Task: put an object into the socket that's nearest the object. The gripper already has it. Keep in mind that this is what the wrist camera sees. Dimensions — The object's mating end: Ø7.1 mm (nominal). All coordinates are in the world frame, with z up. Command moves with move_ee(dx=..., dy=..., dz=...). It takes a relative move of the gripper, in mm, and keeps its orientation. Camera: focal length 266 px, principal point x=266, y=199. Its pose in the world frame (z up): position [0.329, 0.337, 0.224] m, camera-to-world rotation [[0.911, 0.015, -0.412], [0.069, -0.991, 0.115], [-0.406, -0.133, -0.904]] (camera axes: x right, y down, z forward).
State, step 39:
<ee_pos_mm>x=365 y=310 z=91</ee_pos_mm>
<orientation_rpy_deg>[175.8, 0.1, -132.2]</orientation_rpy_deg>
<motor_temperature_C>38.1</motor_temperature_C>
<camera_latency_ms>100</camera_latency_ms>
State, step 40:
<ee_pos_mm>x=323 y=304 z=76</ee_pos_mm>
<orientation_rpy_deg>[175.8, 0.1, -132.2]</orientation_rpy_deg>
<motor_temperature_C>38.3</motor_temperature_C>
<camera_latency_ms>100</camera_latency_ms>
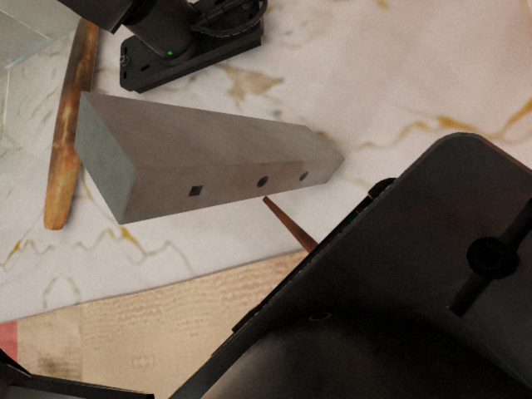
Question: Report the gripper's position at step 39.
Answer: x=365 y=310 z=91
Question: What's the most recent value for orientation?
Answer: [175.8, 0.1, -132.2]
